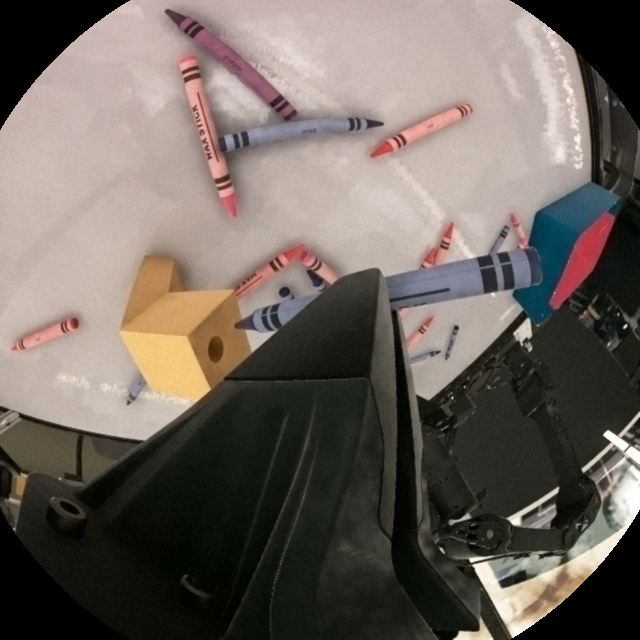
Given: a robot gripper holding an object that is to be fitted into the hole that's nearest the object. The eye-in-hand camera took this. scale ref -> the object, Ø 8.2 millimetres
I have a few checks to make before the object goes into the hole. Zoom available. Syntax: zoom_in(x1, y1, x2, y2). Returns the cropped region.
zoom_in(170, 260, 320, 410)
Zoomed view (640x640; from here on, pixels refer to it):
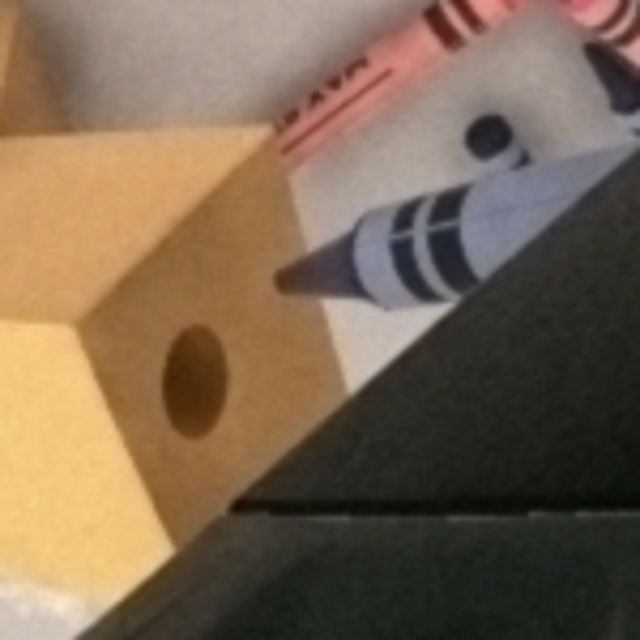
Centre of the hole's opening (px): [196, 382]
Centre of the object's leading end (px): [281, 282]
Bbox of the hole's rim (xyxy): [162, 324, 228, 440]
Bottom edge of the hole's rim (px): [194, 440]
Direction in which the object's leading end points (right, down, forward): [-0.82, 0.15, 0.55]
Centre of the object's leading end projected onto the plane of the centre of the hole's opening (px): [214, 280]
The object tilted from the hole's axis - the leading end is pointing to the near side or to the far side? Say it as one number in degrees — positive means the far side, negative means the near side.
22
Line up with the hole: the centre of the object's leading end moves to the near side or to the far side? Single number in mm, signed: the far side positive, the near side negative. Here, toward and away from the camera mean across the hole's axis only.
-1.9
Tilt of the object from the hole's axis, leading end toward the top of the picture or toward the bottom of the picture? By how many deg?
Down, 8 degrees
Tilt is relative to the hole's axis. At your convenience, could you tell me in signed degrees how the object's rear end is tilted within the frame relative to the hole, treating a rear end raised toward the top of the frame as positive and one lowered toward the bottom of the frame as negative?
+8°
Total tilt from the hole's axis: 23 degrees
